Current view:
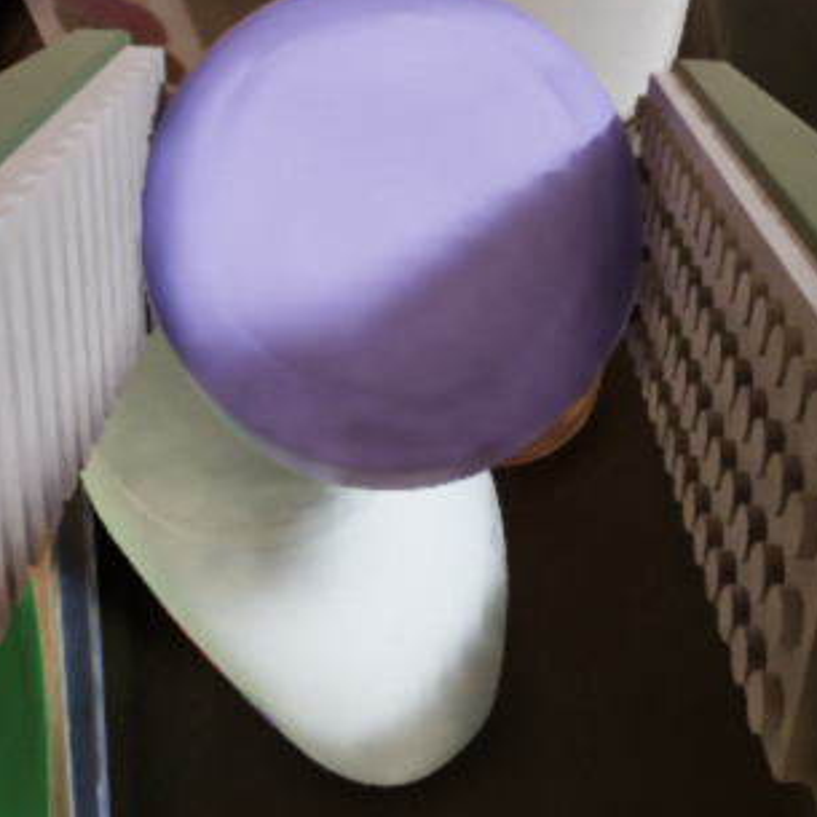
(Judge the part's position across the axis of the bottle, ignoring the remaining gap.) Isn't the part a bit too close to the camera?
Yes
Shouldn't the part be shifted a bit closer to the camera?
No
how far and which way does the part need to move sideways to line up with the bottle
17.5 mm left
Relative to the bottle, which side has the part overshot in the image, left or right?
Right
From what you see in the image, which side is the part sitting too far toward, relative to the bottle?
The right
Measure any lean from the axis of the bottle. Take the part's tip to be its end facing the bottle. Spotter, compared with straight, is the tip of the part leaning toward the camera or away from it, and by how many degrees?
Away from the camera, 12°
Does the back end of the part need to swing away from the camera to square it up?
Yes
